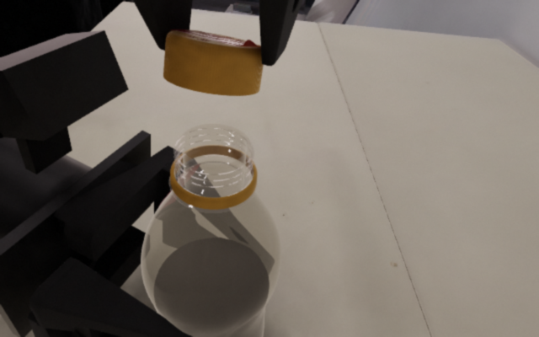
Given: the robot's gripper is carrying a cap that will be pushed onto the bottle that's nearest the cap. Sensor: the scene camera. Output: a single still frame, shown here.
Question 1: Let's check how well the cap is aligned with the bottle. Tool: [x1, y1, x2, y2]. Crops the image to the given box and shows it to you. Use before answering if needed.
[110, 0, 370, 260]
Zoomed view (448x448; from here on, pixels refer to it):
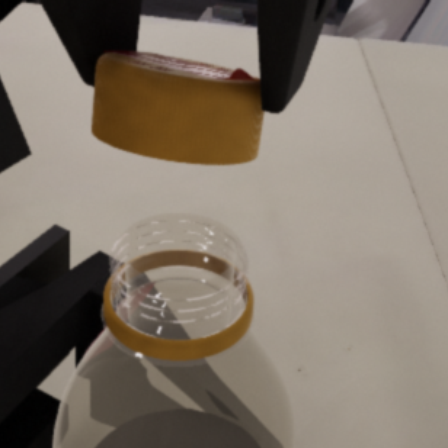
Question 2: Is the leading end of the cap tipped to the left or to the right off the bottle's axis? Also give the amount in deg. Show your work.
Leading end at (177, 140)
10 mm back along its center line: (183, 84)
If it were straight, that would be at (176, 87)
The difference has a component of 6.3 px to the right
At about 5.88 px/mm, that's 6.3 / 5.88 = 1.1 mm
Its tail end leans asin(1.1 / 10) = 6° that way, so its leading end points to the left
So: 6° left
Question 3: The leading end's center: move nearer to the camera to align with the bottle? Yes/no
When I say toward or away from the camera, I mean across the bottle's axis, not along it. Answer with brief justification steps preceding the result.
Leading end at (177, 140), bottle at (180, 247)
Gap along the axis ≈ 19.8 mm
Pushed straight on, it lands at (177, 230)
Its miss has a component of 16.2 px further from the camera
Scale that way ≈ 2.95 px/mm
Offset = 16.2 / 2.95 = 5.5 mm
So: yes
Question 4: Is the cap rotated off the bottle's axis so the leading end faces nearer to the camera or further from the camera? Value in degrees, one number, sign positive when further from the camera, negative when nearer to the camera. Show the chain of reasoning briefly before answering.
If it were straight, the cap would be seen about 63° from end-on
It's seen about 77° from end-on
Its tail end leans 77 - 63 = 14° further from the camera, so its leading end points nearer to the camera
So: -14
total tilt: 15°
